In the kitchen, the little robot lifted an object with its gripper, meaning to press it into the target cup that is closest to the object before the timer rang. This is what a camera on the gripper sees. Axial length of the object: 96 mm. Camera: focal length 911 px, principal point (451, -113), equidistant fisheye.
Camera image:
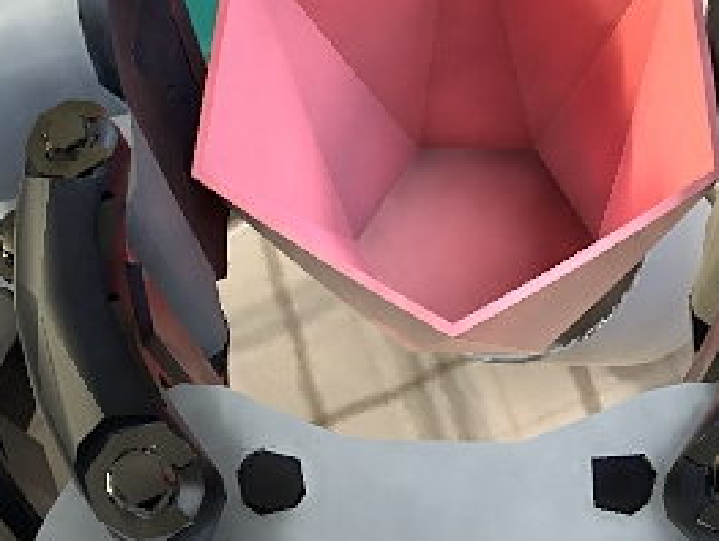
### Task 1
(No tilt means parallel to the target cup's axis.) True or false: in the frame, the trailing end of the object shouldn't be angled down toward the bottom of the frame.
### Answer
False
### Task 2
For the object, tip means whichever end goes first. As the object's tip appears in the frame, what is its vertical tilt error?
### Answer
Tip tilted down
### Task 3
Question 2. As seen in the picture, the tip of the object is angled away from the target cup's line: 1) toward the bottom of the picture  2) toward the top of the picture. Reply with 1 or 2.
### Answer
1
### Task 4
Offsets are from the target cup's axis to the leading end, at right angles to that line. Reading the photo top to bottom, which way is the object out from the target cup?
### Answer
Toward the bottom
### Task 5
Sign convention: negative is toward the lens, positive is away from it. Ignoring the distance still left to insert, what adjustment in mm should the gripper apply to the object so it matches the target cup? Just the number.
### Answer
4.7
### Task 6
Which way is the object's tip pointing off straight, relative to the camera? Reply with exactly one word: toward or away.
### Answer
away
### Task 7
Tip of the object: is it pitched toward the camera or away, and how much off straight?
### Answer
Away, 19°
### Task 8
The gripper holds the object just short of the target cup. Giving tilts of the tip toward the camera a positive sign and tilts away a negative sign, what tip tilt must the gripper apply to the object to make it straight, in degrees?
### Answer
+19°
